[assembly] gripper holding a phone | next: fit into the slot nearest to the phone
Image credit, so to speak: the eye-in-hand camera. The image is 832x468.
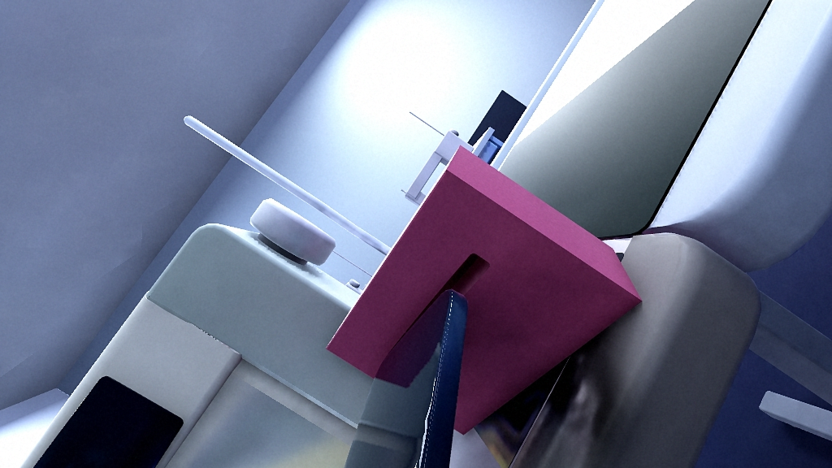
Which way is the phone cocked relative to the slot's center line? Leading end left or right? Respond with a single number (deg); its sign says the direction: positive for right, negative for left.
-3.8
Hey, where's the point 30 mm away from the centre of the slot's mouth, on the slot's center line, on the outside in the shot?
(418, 360)
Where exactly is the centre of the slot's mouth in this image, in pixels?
(431, 315)
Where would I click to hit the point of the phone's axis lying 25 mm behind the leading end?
(406, 377)
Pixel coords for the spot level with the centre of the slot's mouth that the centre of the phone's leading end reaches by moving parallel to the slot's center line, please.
(422, 317)
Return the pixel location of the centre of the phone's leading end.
(417, 330)
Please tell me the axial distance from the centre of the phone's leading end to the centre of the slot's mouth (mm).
9.4
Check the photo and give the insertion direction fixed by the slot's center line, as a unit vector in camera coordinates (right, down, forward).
[0.23, -0.44, 0.87]
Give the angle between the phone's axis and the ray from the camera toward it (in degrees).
52.9
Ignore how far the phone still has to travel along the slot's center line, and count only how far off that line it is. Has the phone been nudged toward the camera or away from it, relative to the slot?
Away from it
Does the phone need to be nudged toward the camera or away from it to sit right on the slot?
Toward it
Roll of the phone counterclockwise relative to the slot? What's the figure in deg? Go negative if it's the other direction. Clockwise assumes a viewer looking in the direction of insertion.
1.2
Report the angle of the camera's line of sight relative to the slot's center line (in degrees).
41.1
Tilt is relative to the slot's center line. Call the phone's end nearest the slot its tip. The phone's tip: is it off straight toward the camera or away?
Toward, by 9.0°.
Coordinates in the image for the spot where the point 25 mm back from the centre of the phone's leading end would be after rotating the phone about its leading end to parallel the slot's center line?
(404, 370)
